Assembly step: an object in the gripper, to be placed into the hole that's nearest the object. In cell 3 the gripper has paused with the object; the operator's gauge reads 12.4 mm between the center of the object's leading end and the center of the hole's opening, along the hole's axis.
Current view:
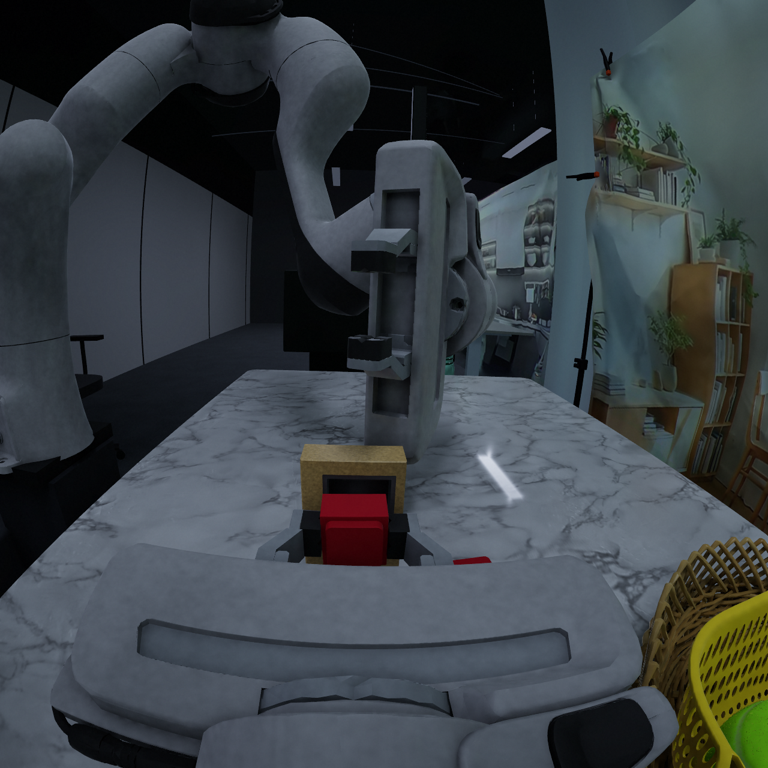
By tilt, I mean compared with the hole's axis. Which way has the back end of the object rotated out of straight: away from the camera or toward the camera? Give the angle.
Away from the camera, 4.0°

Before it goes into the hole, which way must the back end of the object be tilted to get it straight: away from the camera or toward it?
The back end must be tilted 4.0° toward the camera.

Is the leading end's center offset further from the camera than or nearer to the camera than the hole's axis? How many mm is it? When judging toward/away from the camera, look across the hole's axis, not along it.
Nearer, 0.3 mm

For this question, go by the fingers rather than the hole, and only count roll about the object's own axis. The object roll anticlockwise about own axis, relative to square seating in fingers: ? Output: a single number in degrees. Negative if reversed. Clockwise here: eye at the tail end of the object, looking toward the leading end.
1.8

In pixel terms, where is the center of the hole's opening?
(358, 506)

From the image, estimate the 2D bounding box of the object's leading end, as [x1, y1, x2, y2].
[322, 493, 385, 541]

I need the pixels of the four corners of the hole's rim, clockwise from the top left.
(327, 478), (391, 479), (388, 532), (328, 531)

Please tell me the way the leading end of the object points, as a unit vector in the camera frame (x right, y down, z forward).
[-0.07, -0.31, 0.95]

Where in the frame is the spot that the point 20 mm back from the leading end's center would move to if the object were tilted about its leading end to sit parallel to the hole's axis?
(354, 541)

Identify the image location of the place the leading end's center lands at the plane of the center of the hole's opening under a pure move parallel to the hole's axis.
(354, 506)

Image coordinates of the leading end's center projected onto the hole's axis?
(359, 519)

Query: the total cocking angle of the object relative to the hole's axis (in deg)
4.0 degrees
